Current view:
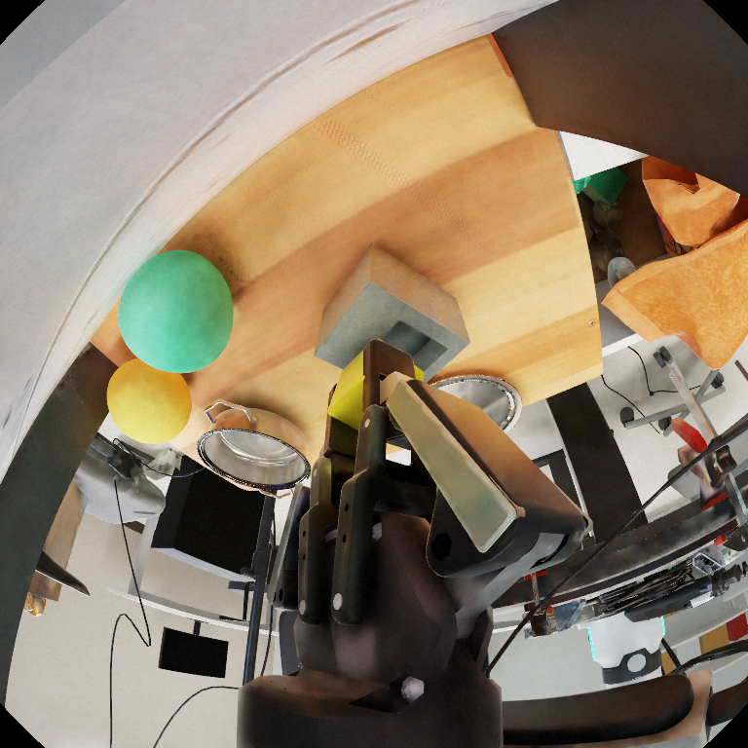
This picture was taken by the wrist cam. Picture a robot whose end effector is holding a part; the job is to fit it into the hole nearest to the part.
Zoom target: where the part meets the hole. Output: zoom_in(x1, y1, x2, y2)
zoom_in(300, 240, 510, 450)
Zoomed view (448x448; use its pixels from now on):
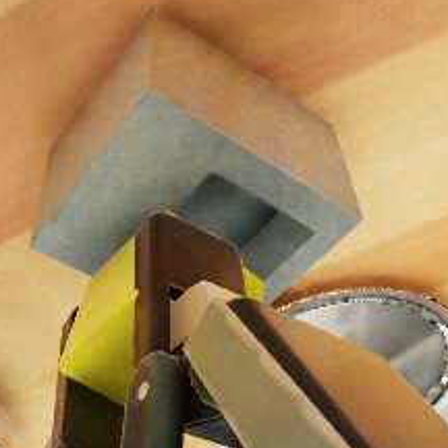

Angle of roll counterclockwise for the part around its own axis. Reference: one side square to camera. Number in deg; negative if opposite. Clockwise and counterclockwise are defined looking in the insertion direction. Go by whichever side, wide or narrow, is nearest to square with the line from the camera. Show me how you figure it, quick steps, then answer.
Across its leading end, its midline runs from (123, 244) to (222, 315)
Square to the camera, that would run from (112, 266) to (237, 295)
So it's rolled about 29° clockwise
=> -29

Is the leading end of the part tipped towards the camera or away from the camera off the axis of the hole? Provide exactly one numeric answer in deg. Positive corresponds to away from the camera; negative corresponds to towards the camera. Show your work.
If it were straight, the part would be seen about 45° from end-on
It's seen about 40° from end-on
Its back end leans 45 - 40 = 5° towards the camera, so its leading end points away from the camera
=> 5

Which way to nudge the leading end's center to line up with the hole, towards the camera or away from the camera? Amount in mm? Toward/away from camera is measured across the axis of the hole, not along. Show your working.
Leading end at (174, 280), hole at (224, 244)
Gap along the axis ≈ 8.2 mm
Pushed straight in, it lands at (174, 256)
Its miss has a component of 9.0 px away from the camera
Scale that way ≈ 3.17 px/mm
Offset = 9.0 / 3.17 = 2.8 mm
=> 2.8 mm towards

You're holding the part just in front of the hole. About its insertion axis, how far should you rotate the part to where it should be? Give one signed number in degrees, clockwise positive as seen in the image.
-3°

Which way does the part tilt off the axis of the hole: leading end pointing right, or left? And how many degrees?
9° right

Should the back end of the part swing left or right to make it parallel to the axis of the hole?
right

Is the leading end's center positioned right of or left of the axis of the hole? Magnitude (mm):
11.9 mm left

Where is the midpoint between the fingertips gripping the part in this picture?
(152, 288)

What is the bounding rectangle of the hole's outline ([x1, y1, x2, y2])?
[133, 170, 316, 307]

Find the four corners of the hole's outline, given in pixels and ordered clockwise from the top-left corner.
(211, 170), (316, 232), (235, 307), (133, 257)

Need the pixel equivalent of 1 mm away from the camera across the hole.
3.2

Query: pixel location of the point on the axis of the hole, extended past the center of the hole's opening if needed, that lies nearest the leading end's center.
(226, 269)
